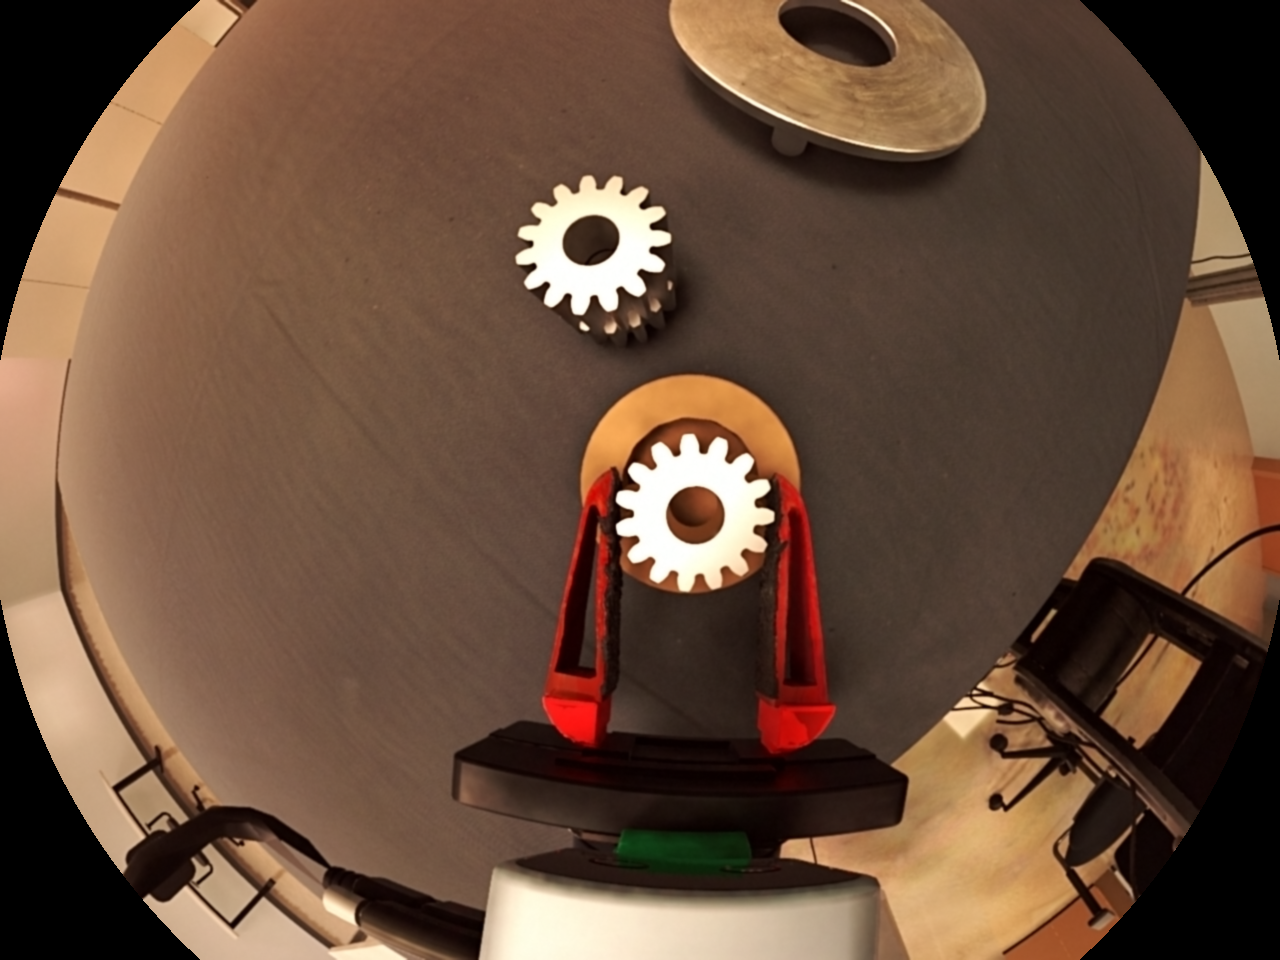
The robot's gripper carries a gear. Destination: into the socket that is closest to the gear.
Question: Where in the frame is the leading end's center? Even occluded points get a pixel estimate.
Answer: [693, 503]

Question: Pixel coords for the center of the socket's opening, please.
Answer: [690, 487]

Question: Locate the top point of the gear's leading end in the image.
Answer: [694, 435]

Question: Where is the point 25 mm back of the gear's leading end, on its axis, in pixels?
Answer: [695, 515]

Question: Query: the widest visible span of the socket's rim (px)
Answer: 138 px

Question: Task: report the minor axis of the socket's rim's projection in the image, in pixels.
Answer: 136 px

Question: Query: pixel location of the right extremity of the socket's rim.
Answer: [760, 488]

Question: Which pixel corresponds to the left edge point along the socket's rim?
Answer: [621, 486]

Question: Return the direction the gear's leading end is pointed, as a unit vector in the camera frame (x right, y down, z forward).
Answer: [0.10, -0.08, 0.99]

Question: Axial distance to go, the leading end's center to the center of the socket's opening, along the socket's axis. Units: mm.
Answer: Can't tell exactly from nearly end-on: about 0 to 10 mm. A side view would help.

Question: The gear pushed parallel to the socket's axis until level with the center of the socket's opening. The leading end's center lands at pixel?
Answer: [693, 501]

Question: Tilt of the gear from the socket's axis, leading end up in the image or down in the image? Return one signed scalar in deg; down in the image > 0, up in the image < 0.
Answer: 2

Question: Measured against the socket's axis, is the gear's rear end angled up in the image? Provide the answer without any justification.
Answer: yes

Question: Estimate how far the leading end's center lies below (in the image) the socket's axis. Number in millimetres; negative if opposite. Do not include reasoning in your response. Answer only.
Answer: 4.5

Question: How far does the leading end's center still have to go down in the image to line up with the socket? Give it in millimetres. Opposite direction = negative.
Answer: -4.5
